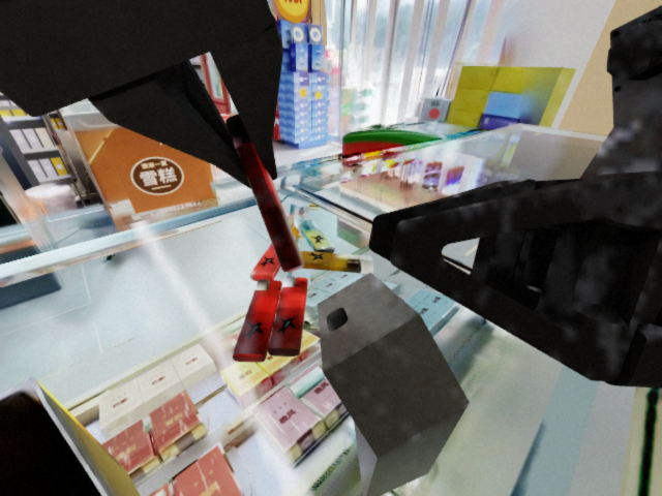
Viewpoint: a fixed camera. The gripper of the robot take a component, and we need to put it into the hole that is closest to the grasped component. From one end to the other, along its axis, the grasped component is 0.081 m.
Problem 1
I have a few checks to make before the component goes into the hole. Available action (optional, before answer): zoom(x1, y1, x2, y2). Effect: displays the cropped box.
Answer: zoom(90, 80, 390, 380)
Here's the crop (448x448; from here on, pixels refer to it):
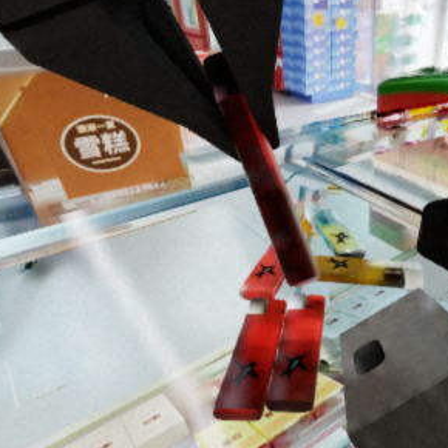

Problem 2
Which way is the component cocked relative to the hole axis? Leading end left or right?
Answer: left

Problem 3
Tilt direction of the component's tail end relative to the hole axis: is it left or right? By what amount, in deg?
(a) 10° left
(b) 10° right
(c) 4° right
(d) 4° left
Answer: b

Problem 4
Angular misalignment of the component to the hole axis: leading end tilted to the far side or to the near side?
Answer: near side

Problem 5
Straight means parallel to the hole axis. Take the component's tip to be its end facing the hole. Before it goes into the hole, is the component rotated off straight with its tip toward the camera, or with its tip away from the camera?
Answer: It's rotated with its tip toward the camera.

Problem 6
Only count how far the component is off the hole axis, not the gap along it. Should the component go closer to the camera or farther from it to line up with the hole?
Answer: Closer

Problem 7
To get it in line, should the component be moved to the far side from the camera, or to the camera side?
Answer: To the camera side, 5.4 mm.

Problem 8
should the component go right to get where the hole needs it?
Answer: yes

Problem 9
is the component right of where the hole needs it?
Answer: no
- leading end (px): x=306, y=283
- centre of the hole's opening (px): x=368, y=355
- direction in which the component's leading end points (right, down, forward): [0.37, 0.93, -0.08]
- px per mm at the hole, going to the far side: 1.1

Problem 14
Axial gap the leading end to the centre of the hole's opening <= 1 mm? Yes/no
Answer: no
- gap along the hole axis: 31.2 mm
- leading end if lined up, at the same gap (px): x=320, y=277
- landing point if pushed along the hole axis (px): x=353, y=359
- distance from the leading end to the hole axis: 7.2 mm
